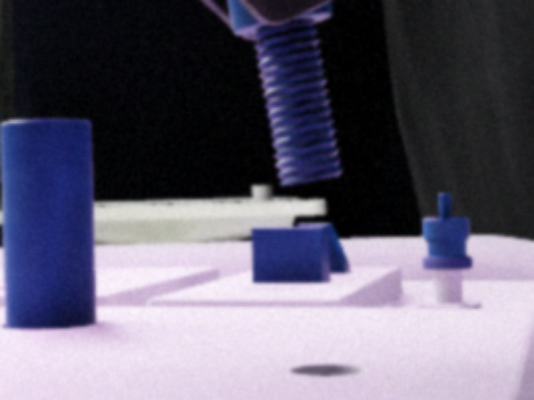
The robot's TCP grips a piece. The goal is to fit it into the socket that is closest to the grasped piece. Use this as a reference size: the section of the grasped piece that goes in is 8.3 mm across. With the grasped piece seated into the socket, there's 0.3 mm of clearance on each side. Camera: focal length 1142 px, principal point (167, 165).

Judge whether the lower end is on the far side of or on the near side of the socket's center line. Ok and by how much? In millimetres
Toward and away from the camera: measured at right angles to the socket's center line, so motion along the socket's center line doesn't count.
far side, 5 mm
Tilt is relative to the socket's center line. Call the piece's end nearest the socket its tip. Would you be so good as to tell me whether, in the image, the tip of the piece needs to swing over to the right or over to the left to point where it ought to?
It needs to swing 8.0° over to the left.
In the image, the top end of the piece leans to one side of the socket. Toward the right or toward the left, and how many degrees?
Toward the left, 8.0°
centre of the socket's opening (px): (327, 369)
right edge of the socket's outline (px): (364, 369)
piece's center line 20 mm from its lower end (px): (284, 27)
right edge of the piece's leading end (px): (344, 174)
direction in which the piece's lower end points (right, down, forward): [0.17, 0.99, -0.02]
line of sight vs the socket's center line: 81.2°
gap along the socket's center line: 23 mm
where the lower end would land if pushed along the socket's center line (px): (317, 363)
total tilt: 8.1°
